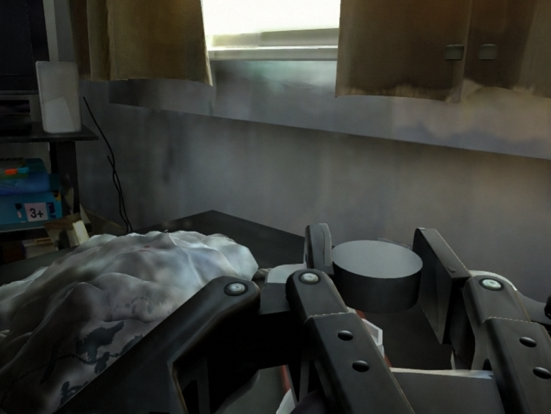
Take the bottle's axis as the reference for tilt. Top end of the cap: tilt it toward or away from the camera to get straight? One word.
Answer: away
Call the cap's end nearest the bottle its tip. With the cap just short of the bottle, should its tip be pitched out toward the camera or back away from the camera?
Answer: Out toward the camera
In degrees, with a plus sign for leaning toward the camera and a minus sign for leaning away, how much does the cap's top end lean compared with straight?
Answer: +3°
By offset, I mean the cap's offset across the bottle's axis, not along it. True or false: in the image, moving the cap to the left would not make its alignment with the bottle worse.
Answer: True
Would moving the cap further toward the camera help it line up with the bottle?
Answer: No
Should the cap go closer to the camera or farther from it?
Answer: Farther
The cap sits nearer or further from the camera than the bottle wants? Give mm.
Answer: Nearer, 6.6 mm.
